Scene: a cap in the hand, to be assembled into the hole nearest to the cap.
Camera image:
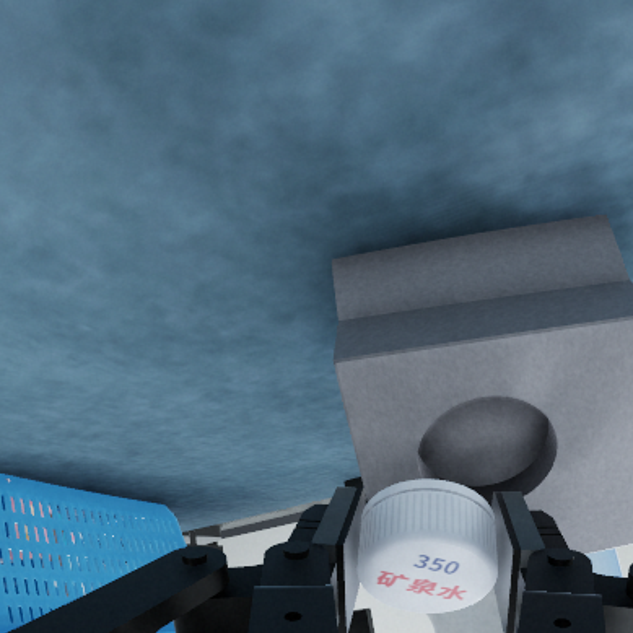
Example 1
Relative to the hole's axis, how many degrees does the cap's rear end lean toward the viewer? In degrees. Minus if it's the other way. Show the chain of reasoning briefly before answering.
Leading end at (428, 524)
10 mm back along its center line: (427, 556)
If it were straight, that would be at (431, 553)
The difference has a component of 2.7 px away from the viewer
At about 2.87 px/mm, that's 2.7 / 2.87 = 0.9 mm
Its rear end leans asin(0.9 / 10) = 5° that way, so its leading end points toward the viewer
Answer: -5
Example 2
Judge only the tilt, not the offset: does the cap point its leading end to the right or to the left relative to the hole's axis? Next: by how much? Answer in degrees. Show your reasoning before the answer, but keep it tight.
Leading end at (428, 524)
10 mm back along its center line: (427, 556)
If it were straight, that would be at (431, 553)
The difference has a component of 4.4 px to the left
At about 4.24 px/mm, that's 4.4 / 4.24 = 1.0 mm
Its rear end leans asin(1.0 / 10) = 6° that way, so its leading end points to the right
Answer: 6° right
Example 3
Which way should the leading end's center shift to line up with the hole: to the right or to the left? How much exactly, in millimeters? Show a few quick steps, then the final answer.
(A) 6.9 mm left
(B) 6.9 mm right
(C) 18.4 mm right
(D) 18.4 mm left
Leading end at (428, 524), hole at (488, 456)
Gap along the axis ≈ 20.4 mm
Pushed straight in, it lands at (422, 472)
Its miss has a component of 67.6 px to the left
Scale that way ≈ 3.68 px/mm
Offset = 67.6 / 3.68 = 18.4 mm
Answer: C
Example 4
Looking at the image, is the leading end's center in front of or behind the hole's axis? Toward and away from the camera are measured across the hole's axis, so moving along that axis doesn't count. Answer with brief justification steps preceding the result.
Leading end at (428, 524), hole at (488, 456)
Gap along the axis ≈ 20.4 mm
Pushed straight in, it lands at (422, 472)
Its miss has a component of 4.8 px away from the viewer
Scale that way ≈ 2.84 px/mm
Offset = 4.8 / 2.84 = 1.7 mm
Answer: behind
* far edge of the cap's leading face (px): (438, 562)
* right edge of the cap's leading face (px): (494, 517)
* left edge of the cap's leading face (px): (363, 528)
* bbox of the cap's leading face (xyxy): [361, 478, 494, 562]
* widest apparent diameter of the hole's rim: 141 px
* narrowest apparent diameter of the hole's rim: 110 px
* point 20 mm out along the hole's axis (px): (500, 505)
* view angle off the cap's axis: 50°
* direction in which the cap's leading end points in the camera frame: [-0.01, -0.56, 0.83]
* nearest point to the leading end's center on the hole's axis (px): (501, 506)
